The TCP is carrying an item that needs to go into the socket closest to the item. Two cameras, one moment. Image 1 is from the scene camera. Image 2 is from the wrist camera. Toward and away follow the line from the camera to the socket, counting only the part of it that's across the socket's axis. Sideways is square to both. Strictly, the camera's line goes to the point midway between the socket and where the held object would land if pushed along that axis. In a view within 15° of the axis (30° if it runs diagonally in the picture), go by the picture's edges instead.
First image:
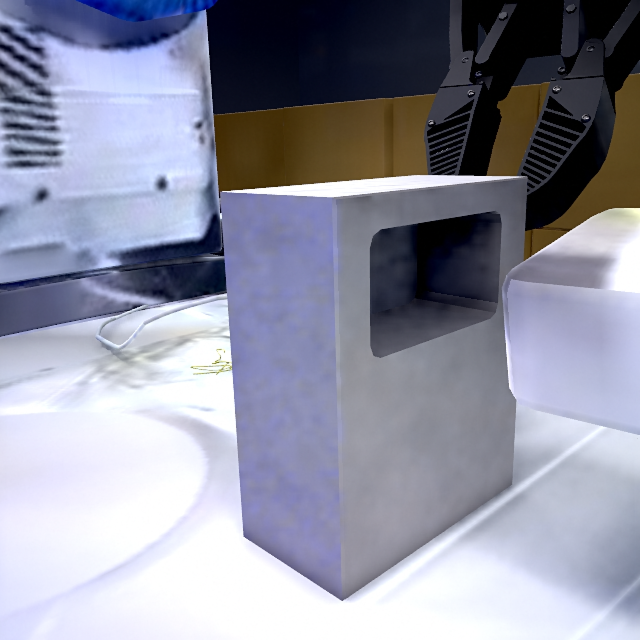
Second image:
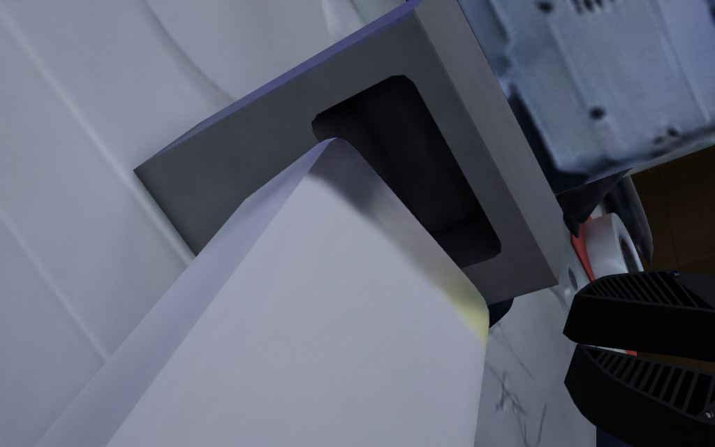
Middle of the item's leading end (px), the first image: (553, 297)
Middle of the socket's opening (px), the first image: (441, 279)
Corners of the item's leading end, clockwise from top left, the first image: (494, 275), (595, 210), (598, 315), (504, 398)
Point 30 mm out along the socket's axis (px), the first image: (540, 293)
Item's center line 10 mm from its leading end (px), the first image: (594, 301)
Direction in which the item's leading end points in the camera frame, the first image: [-0.71, -0.12, 0.69]
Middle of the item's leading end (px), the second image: (373, 247)
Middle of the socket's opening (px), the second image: (406, 187)
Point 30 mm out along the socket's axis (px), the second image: (378, 240)
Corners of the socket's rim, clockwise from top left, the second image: (305, 120), (405, 67), (506, 253), (407, 286)
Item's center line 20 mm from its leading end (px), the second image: (352, 296)
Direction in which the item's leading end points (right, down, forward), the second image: [0.25, -0.50, 0.83]
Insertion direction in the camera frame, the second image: [0.29, -0.48, 0.82]
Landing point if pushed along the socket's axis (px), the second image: (405, 187)
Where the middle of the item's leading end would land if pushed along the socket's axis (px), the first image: (441, 280)
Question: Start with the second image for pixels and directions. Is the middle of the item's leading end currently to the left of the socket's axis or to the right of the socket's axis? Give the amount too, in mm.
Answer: 0 mm
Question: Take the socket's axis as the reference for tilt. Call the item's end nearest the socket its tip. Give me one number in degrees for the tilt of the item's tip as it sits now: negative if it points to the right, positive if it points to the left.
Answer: +2.9°
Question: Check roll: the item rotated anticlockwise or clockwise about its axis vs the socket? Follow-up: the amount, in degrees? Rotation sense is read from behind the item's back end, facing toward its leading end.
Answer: 9.8° anticlockwise
